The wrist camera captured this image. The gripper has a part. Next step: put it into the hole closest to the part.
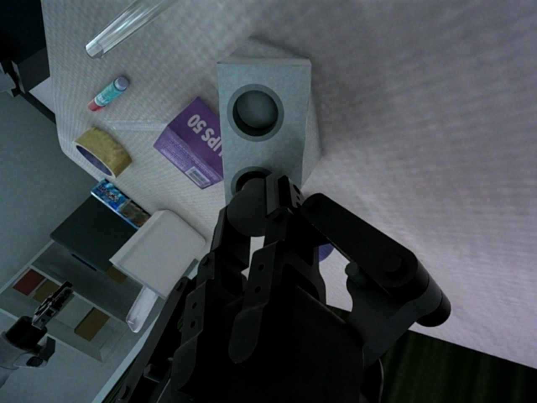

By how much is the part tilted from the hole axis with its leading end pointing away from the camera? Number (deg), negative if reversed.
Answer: 0

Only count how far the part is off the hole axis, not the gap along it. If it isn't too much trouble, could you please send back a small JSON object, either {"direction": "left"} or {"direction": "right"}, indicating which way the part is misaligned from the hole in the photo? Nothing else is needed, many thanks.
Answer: {"direction": "right"}

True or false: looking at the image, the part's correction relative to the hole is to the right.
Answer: False

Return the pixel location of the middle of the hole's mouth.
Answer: [255, 189]

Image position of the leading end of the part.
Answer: [258, 192]

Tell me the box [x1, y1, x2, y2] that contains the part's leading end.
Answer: [242, 177, 275, 206]

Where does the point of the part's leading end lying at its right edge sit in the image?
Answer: [274, 195]

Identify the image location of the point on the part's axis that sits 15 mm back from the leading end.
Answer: [256, 204]

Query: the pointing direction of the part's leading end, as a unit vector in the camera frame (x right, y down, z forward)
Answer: [0.07, -0.51, 0.86]

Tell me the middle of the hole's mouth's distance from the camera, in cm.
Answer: 19.3 cm

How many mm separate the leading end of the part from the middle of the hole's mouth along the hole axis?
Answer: 3.0 mm

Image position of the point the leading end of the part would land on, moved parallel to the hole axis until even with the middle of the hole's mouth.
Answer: [259, 190]
